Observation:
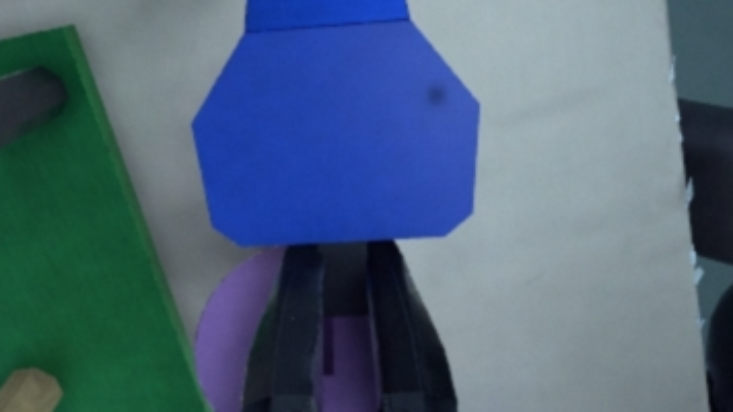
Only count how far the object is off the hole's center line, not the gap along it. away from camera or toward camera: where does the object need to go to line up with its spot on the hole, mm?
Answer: toward camera, 6.9 mm
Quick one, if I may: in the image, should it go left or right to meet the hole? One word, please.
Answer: left
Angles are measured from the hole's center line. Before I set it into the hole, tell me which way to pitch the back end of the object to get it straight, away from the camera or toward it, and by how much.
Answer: Toward the camera by 16°
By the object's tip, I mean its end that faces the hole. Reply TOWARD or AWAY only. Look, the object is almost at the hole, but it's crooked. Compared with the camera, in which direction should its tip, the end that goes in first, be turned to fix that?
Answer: AWAY
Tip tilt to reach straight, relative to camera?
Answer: 16° away from the camera.
